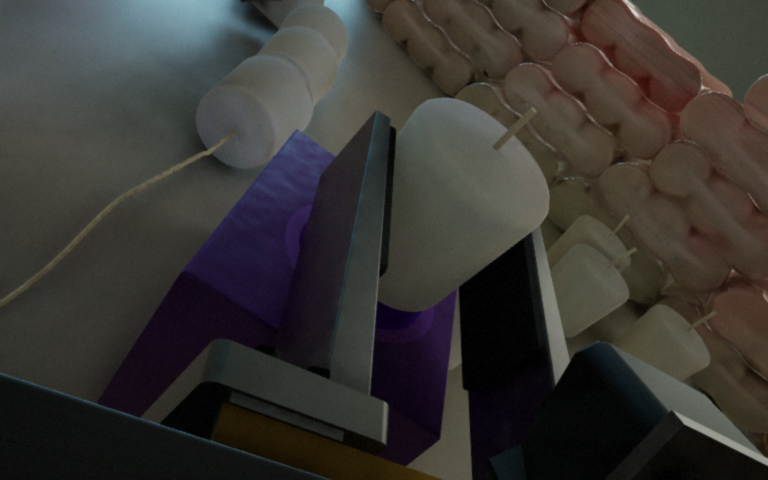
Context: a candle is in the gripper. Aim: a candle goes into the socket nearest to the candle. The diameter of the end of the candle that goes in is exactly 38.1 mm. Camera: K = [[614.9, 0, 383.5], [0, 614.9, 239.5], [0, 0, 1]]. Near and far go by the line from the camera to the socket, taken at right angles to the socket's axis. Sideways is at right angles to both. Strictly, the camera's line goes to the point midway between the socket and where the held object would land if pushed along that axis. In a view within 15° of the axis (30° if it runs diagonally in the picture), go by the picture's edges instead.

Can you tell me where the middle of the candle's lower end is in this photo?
[389, 259]
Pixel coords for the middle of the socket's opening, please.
[363, 269]
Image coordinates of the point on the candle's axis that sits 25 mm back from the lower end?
[444, 202]
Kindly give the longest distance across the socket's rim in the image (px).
147
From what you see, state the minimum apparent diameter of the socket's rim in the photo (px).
82
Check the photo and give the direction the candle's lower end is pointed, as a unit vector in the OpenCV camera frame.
[-0.53, 0.58, 0.62]
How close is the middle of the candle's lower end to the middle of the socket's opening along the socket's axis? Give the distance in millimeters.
4.1 mm
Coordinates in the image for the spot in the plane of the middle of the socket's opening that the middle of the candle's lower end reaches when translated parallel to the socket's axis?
[380, 269]
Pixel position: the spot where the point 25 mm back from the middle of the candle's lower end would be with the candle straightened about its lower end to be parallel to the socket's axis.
[447, 196]
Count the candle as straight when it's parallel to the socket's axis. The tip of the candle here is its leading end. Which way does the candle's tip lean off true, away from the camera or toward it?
Away
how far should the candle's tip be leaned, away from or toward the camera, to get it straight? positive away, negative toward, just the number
-7.9°
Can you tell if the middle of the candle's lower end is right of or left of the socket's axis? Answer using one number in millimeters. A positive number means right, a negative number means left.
3.4
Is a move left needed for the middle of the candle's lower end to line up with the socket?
Yes
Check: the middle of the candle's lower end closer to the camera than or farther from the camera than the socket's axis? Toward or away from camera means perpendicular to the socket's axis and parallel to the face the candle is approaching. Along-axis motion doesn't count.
Farther
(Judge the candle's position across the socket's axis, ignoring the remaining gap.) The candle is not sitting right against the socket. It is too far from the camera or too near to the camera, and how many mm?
Too far from the camera, by 5.5 mm.
